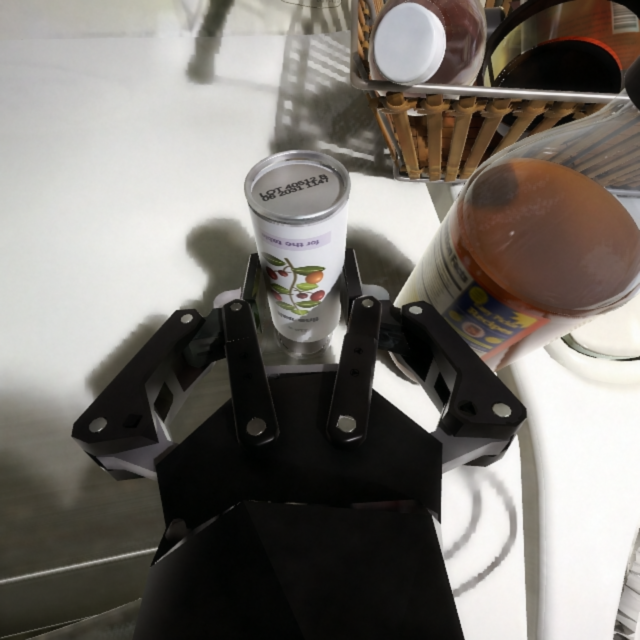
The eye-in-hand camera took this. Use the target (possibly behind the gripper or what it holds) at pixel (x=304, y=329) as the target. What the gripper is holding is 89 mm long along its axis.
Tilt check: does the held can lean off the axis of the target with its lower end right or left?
Right
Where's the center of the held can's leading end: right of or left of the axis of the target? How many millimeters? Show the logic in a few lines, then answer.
Lower end at [306, 312], target at [304, 329]
Gap along the axis ≈ 27.5 mm
Pushed straight on, it lands at [303, 329]
Its miss has a component of 0.2 px left
Scale that way ≈ 1.52 px/mm
Offset = 0.2 / 1.52 = 0.1 mm
Answer: 0.1 mm left
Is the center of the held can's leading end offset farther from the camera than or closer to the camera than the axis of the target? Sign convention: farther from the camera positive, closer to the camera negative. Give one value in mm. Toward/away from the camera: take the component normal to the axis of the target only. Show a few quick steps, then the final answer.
Lower end at [306, 312], target at [304, 329]
Gap along the axis ≈ 27.5 mm
Pushed straight on, it lands at [303, 329]
Its miss has a component of 0.7 px closer to the camera
Scale that way ≈ 1.4 px/mm
Offset = 0.7 / 1.4 = 0.5 mm
Answer: -0.5
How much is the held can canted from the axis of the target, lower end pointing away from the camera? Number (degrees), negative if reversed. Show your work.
Lower end at [306, 312]
50 mm back along its center line: [302, 253]
If it were straight, that would be at [311, 267]
The difference has a component of 13.2 px farther from the camera
At about 1.81 px/mm, that's 13.2 / 1.81 = 7.3 mm
Its top leans asin(7.3 / 50) = 8° that way, so its lower end points closer to the camera
Answer: -8
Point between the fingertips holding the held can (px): [303, 265]
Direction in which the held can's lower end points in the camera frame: [0.01, 0.54, 0.84]
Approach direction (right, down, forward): [-0.09, 0.40, 0.91]
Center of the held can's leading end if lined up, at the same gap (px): [306, 311]
